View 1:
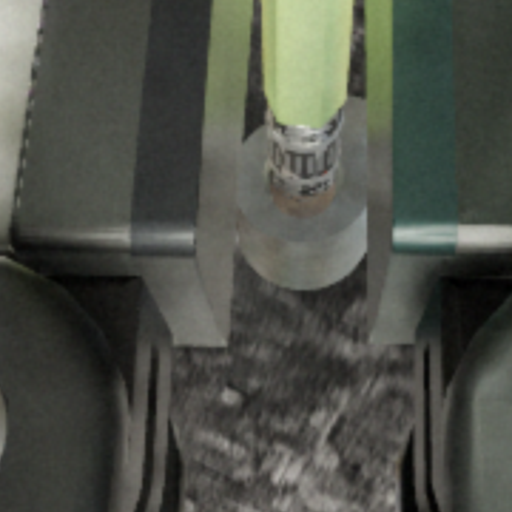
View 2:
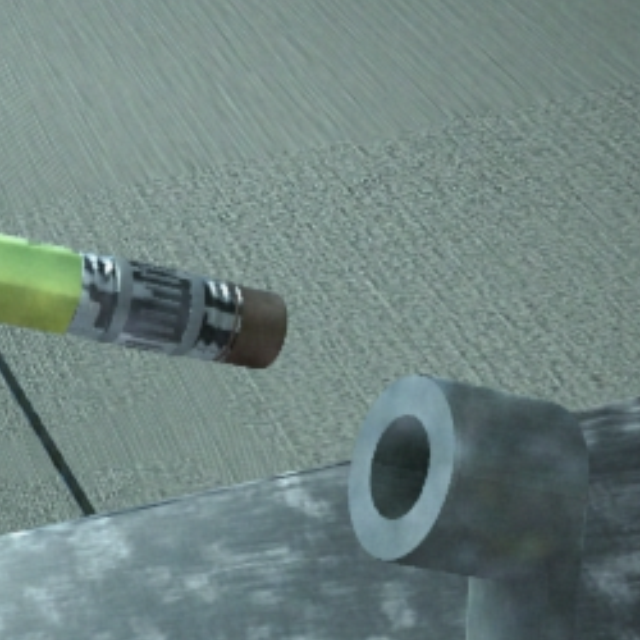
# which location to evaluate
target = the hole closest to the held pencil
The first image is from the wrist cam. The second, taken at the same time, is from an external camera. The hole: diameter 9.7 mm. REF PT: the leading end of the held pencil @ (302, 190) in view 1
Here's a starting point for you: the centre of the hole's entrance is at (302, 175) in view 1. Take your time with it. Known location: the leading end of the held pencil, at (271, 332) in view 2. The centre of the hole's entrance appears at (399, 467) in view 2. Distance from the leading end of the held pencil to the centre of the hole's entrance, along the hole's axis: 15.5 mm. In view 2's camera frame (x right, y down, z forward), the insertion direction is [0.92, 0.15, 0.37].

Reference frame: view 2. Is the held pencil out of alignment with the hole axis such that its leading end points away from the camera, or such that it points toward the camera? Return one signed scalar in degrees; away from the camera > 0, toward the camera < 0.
-1
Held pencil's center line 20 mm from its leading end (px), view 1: (305, 91)
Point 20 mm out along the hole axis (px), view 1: (300, 91)
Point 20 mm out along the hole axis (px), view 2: (204, 429)
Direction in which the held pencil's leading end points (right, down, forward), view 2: [0.93, 0.13, 0.35]
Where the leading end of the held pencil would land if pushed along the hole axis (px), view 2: (421, 364)
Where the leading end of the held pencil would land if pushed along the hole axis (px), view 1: (304, 250)
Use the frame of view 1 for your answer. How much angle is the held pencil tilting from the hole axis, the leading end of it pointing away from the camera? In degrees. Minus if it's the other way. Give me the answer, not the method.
-1
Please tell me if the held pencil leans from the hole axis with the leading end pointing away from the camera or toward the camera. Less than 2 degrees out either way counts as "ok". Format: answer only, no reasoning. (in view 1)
ok
